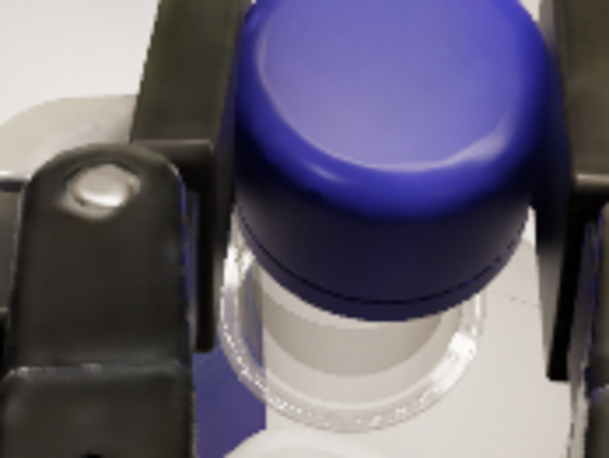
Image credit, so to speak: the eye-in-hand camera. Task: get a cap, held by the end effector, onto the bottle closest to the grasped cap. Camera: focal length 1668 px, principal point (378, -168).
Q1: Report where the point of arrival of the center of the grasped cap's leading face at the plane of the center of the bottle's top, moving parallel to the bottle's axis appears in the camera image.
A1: (379, 214)
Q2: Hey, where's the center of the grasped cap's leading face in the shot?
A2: (381, 184)
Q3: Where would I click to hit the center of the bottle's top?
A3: (355, 211)
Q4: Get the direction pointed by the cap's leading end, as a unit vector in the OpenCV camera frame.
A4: [-0.05, 0.68, 0.73]
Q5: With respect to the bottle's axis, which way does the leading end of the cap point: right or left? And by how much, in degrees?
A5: 1° left
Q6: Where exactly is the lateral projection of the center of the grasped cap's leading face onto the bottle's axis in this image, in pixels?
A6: (356, 180)
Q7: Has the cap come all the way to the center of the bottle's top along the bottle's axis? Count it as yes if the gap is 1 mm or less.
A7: no
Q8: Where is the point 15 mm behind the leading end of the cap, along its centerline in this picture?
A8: (388, 100)
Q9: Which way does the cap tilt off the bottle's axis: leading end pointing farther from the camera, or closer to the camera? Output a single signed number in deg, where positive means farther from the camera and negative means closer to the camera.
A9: -3
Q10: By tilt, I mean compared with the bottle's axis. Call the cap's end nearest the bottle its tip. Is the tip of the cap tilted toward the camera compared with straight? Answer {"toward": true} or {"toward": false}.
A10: {"toward": true}
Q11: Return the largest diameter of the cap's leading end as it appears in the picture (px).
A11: 299
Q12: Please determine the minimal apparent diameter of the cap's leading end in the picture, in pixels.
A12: 261
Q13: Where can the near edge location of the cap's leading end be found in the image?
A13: (374, 324)
